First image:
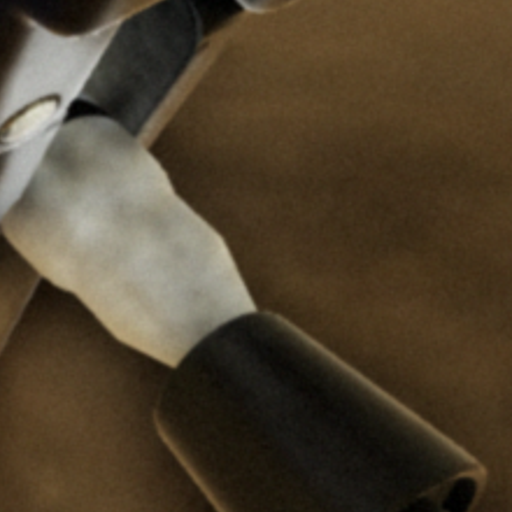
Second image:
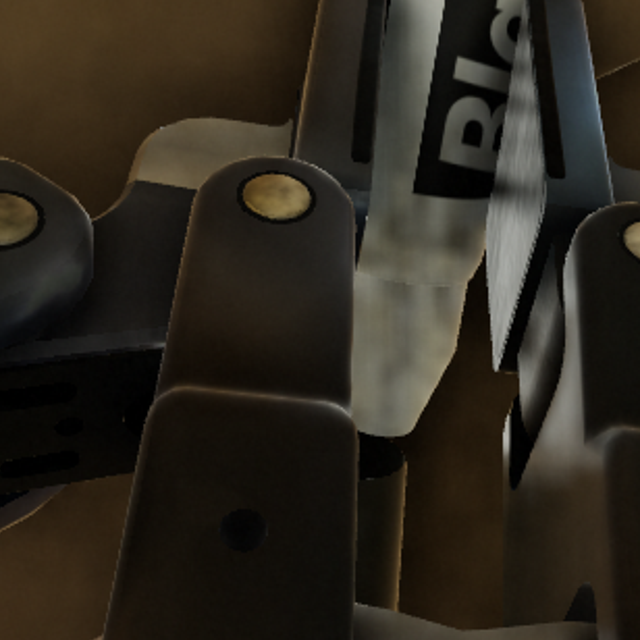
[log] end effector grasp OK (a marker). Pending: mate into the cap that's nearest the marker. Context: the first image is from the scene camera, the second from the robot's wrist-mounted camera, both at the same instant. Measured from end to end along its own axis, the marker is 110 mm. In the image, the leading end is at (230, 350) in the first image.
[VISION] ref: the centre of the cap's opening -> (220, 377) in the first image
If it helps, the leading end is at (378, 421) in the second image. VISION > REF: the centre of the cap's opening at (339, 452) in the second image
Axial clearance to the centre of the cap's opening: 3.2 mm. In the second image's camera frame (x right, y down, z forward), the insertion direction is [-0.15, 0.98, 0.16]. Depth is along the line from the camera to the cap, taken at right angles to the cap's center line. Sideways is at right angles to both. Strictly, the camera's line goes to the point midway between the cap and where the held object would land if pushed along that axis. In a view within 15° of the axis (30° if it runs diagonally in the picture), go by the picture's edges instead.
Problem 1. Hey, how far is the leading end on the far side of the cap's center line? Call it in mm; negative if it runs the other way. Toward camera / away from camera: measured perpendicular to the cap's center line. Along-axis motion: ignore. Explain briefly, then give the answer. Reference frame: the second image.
The second image: leading end at (378, 421), cap at (339, 452)
The first image: leading end at (230, 350), cap at (220, 377)
Let g be the gap along the axis, d the offset away from the second image's camera, and s the offset to the right in the second image
s ≈ 3.8 mm
In the second image it looks 4.0 mm out along the axis: 0.92 g + 0.4 d - 0.01 s = 4.0
In the first image it looks 1.1 mm out along the axis: 0.9 g - 0.41 d - 0.18 s = 1.1
Solving: g = 3.2 mm, d = 2.7 mm
Answer: 2.7
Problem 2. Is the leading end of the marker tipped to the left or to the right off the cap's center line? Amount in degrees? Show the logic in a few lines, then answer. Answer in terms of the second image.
Leading end at (378, 421)
30 mm back along its center line: (422, 166)
If it were straight, that would be at (417, 165)
The difference has a component of 4.3 px to the right
At about 9.1 px/mm, that's 4.3 / 9.1 = 0.5 mm
Its tail end leans asin(0.5 / 30) = 1° that way, so its leading end points to the left
Answer: 1 deg left
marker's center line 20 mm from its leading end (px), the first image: (110, 230)
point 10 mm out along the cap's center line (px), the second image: (352, 368)
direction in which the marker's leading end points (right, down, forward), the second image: [-0.17, 0.97, 0.17]
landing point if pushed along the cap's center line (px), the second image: (374, 448)
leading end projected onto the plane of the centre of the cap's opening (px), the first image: (252, 371)
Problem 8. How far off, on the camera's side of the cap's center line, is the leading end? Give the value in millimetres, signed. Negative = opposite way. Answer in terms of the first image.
-4.0
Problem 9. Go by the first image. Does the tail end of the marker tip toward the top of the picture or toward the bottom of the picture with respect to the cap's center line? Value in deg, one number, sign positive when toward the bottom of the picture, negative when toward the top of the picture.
-1
